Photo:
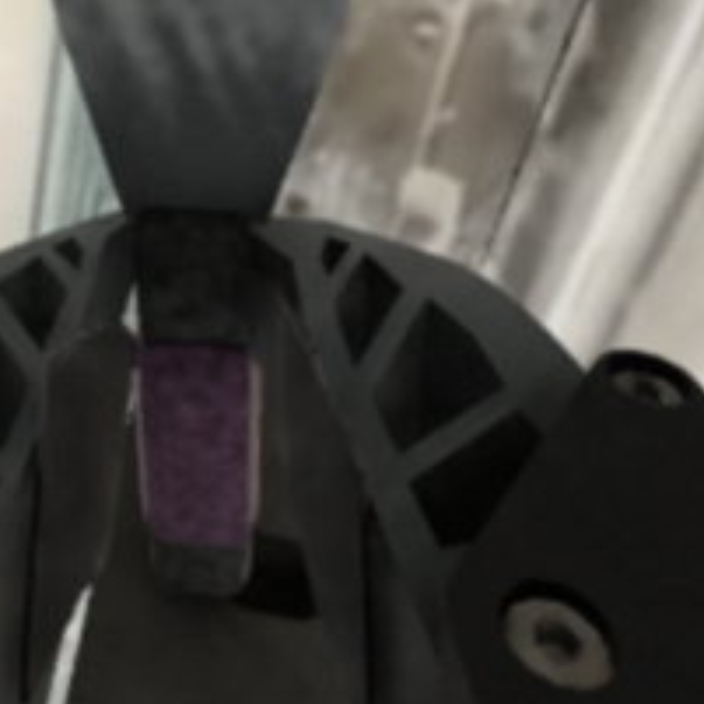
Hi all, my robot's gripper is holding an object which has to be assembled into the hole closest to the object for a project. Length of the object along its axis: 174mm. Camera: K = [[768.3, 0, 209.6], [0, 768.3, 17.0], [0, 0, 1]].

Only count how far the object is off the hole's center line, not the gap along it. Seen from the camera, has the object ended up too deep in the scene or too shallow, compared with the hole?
Too shallow

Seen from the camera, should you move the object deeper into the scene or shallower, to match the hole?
Deeper

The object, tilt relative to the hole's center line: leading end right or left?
Right

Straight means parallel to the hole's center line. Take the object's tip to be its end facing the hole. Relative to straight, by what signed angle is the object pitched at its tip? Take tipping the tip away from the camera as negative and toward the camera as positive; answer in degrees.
-3.3°

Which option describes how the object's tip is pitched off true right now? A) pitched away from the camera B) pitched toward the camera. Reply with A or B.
A

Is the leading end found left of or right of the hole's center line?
Left

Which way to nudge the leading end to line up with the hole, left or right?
Right

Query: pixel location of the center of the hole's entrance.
(273, 573)

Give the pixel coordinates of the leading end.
(202, 568)

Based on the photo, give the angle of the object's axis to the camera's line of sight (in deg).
31.3°

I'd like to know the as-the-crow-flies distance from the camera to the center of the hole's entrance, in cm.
18.3 cm

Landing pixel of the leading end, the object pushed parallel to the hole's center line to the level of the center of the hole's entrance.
(199, 579)

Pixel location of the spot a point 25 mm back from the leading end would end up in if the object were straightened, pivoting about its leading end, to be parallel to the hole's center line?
(223, 476)
